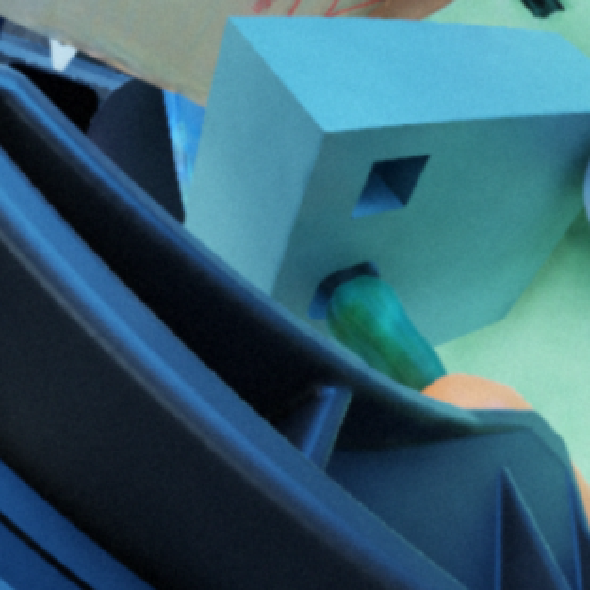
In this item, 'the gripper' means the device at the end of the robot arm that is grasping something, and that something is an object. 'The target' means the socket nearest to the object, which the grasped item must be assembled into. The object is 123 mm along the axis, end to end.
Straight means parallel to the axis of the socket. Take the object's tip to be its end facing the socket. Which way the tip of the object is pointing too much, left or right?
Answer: It points too much to the left.
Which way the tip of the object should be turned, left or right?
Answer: It should be turned to the right.
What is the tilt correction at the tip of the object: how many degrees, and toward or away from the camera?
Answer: 5.8° away from the camera
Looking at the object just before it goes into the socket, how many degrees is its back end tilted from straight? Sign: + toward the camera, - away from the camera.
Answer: -5.8°
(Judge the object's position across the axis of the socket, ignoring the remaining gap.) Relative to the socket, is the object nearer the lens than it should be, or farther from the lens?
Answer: Nearer
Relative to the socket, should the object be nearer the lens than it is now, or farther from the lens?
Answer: Farther
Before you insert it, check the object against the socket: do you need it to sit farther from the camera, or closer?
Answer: Farther
